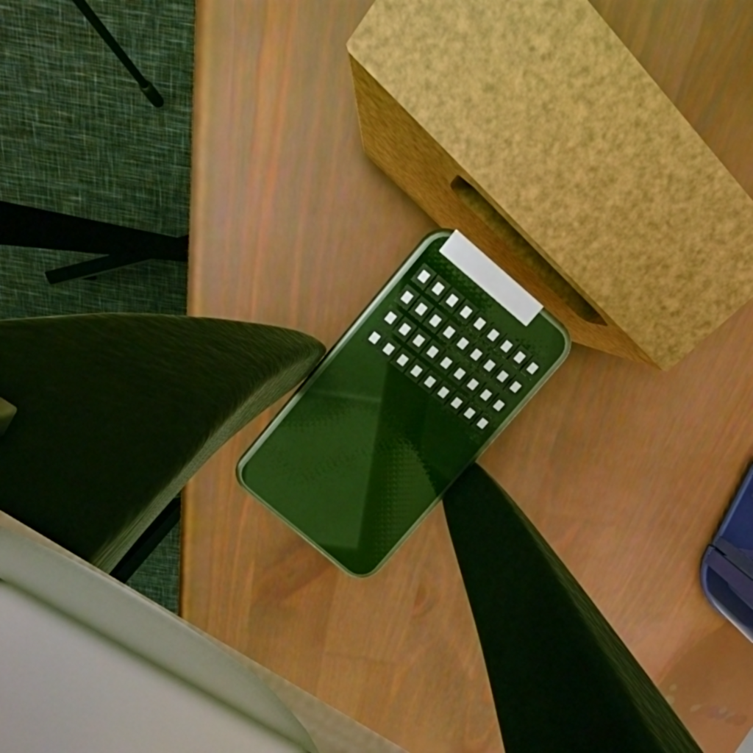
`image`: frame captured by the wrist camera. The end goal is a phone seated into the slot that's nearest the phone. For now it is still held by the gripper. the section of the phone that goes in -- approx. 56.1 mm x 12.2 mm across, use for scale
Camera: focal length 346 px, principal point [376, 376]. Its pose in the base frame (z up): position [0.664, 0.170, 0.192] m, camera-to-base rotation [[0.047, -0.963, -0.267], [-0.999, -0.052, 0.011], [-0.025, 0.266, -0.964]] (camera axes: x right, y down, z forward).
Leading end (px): [508, 279]
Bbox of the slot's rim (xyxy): [450, 178, 606, 326]
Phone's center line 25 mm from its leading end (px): [453, 346]
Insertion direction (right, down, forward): [0.65, -0.73, -0.22]
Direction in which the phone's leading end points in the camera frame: [0.61, -0.78, -0.16]
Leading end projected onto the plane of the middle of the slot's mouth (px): [526, 259]
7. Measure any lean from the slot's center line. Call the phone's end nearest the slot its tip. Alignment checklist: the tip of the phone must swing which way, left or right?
right
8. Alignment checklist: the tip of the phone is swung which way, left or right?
left
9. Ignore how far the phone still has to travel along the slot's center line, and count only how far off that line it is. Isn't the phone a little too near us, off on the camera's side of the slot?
No
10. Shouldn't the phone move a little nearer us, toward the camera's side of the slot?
Yes
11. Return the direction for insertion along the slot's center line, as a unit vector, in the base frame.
[0.79, -0.62, 0.00]
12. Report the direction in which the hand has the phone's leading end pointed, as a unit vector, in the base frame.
[0.82, -0.57, -0.06]
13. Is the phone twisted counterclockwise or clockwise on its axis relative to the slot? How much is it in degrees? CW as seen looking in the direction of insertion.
1 deg counterclockwise
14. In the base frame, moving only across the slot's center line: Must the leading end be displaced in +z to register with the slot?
Yes
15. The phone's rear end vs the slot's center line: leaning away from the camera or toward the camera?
Toward
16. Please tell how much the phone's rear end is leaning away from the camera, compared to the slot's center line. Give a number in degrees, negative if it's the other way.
-3
